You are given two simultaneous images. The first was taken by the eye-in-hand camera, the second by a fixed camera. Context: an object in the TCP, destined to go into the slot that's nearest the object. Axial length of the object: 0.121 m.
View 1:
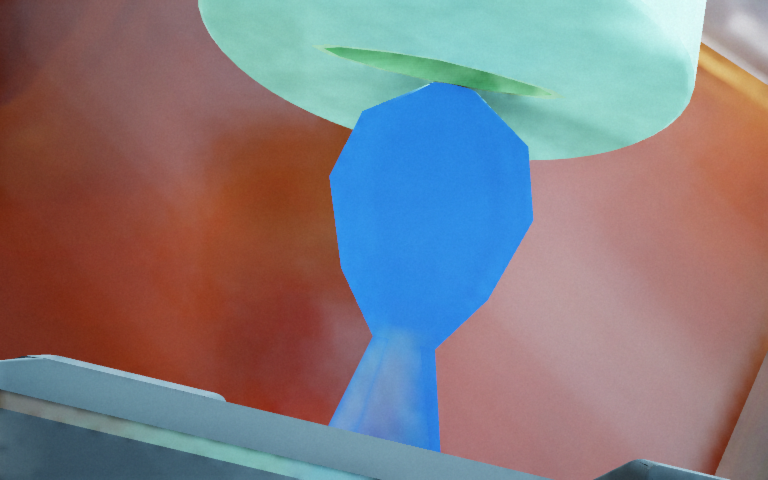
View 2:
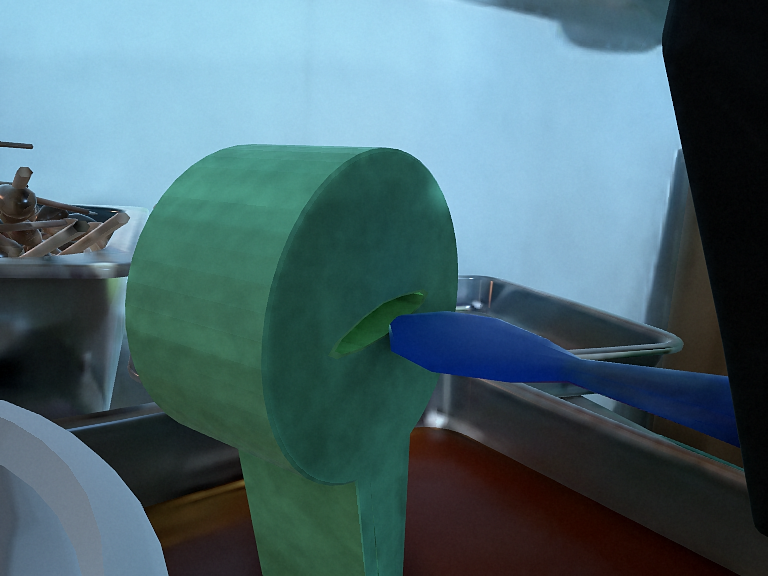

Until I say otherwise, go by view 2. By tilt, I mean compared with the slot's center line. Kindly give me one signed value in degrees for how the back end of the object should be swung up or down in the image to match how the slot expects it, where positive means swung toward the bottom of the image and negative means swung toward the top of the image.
-2.1°
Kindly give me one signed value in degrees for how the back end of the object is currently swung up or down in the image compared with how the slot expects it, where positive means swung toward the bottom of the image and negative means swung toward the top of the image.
+2.1°
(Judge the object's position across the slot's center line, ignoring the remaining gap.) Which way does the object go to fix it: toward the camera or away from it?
Toward the camera, 3.6 mm.
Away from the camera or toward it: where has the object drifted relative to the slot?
Away from it
